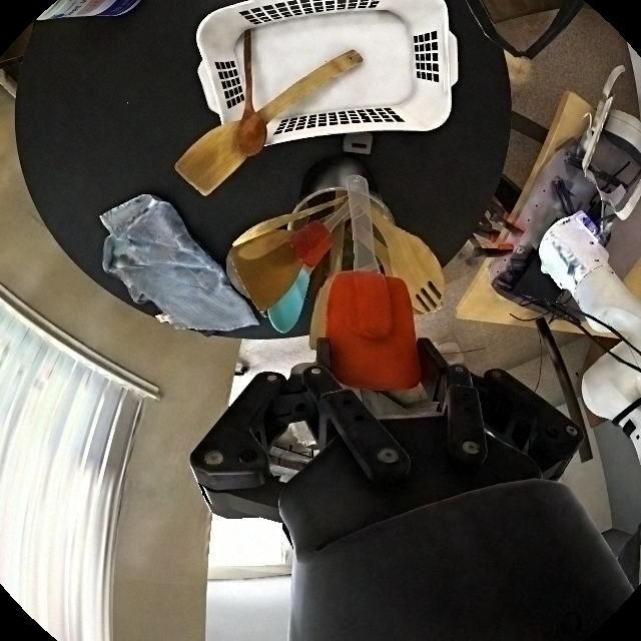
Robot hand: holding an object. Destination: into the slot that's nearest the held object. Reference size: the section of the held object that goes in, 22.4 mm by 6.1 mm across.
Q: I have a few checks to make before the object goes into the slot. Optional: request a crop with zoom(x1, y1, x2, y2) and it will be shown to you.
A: zoom(270, 110, 380, 220)
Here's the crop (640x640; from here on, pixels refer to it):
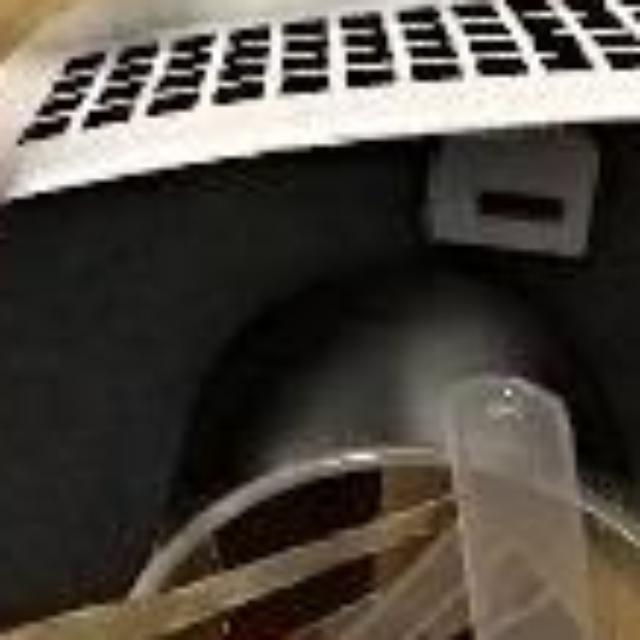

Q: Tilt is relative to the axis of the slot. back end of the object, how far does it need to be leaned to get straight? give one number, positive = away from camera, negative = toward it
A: -3°

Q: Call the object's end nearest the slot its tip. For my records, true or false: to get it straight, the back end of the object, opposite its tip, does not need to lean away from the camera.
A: True

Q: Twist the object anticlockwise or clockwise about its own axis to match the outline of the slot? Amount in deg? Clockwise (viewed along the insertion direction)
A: 0°

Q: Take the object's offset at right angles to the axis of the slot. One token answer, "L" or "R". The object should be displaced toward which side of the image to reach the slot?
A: R
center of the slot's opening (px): [520, 207]
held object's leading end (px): [499, 384]
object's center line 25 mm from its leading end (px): [508, 438]
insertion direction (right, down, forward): [0.02, -0.77, 0.64]
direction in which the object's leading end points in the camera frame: [0.04, -0.80, 0.59]
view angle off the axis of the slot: 16°

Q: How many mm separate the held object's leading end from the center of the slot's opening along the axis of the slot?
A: Hard to tell from this far: roughly 111 to 158 mm. A closer look would settle it.
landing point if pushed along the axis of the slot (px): [458, 210]
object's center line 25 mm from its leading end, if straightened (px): [510, 432]
